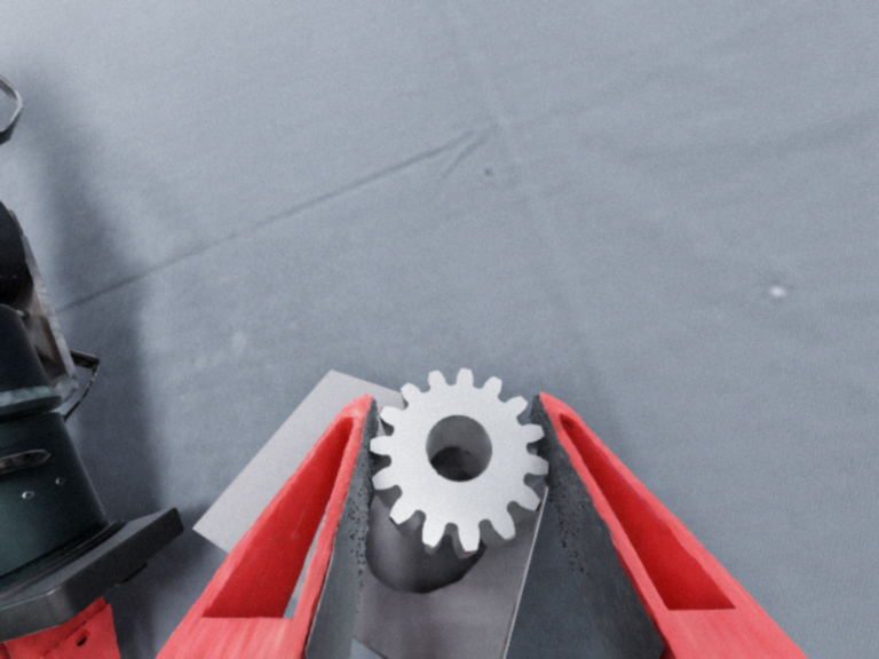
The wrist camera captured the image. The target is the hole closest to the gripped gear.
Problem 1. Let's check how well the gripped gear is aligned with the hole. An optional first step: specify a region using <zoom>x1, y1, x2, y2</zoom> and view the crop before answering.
<zoom>250, 309, 600, 659</zoom>
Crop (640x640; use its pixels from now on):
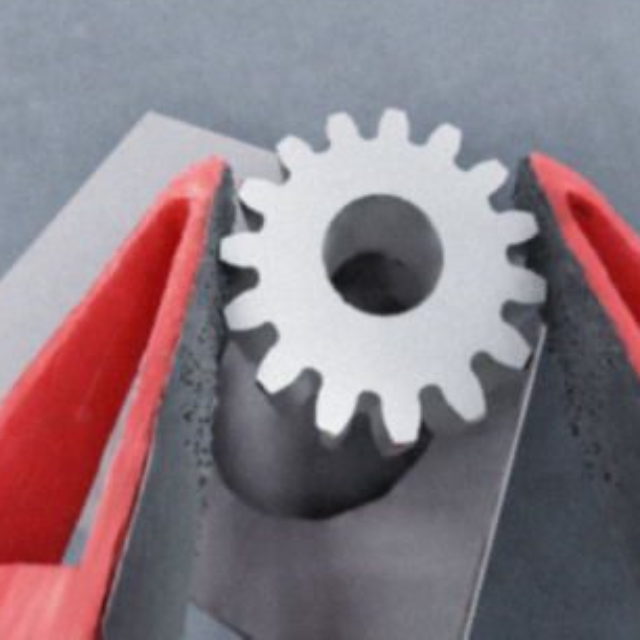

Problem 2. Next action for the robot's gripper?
Tilt the gripped gear's tail end 4° left and 15° away from the camera, pivoting on its leading end. Move the gripped gear 11 mm left and 3 mm towards the camera. Then slide it straight in.
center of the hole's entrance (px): (315,358)
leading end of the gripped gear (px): (372,299)
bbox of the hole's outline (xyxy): [184, 239, 448, 520]
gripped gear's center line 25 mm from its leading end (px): (382,254)
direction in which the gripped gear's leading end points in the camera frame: [-0.02, 0.57, 0.82]
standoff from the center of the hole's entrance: 7 mm
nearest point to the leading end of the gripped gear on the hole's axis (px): (308,339)
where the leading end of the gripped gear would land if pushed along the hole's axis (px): (376,319)
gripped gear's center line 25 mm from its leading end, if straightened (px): (356,212)
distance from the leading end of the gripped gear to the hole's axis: 12 mm
